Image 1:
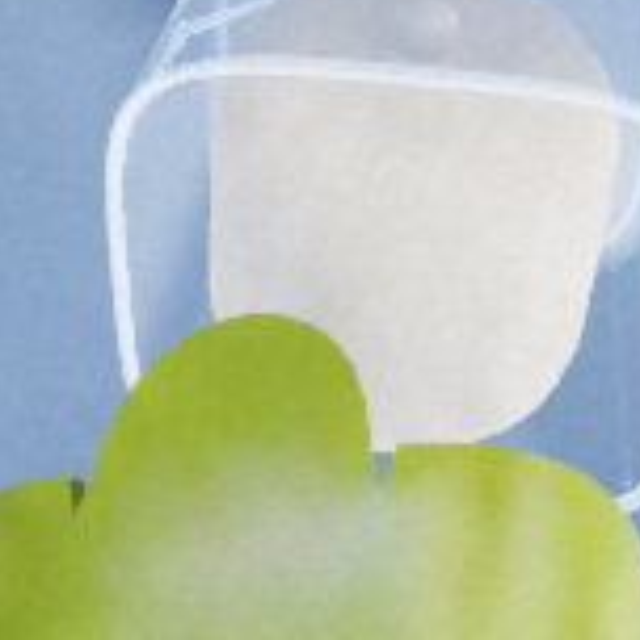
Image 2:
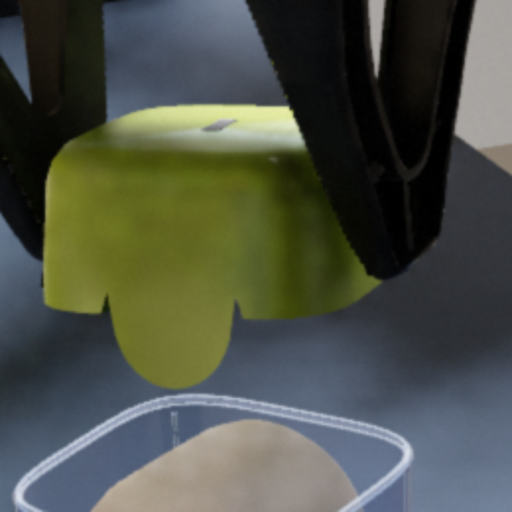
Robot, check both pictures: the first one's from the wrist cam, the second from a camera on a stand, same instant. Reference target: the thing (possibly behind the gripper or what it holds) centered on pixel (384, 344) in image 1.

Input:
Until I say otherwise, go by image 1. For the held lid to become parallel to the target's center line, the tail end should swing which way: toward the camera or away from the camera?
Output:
Toward

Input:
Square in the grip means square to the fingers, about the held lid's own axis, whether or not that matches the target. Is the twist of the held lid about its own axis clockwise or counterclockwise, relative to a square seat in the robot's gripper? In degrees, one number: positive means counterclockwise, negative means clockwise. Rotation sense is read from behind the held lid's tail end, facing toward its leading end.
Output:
+15

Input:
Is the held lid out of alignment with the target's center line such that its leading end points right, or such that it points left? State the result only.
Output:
Left

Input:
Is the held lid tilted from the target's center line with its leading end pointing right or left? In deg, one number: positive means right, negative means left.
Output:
-5

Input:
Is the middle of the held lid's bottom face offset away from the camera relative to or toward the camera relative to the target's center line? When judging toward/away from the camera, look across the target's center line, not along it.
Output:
Away
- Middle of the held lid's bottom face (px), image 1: (350, 515)
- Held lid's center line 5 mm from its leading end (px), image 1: (345, 585)
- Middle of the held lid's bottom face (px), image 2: (226, 350)
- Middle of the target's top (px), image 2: (217, 448)
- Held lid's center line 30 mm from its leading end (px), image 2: (219, 130)
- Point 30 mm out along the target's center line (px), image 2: (205, 241)
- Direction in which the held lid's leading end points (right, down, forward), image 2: [0.03, 0.98, 0.21]
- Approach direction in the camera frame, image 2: [0.06, 0.93, 0.37]
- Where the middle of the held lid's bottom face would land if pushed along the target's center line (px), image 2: (231, 442)
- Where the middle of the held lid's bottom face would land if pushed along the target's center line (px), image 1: (374, 366)

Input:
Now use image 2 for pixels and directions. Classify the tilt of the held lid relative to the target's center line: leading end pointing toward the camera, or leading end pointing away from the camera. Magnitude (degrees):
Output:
Toward, 9 deg

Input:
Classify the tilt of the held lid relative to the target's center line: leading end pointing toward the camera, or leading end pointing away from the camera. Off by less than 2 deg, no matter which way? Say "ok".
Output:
Toward

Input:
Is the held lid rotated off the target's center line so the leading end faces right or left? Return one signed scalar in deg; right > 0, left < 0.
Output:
-1
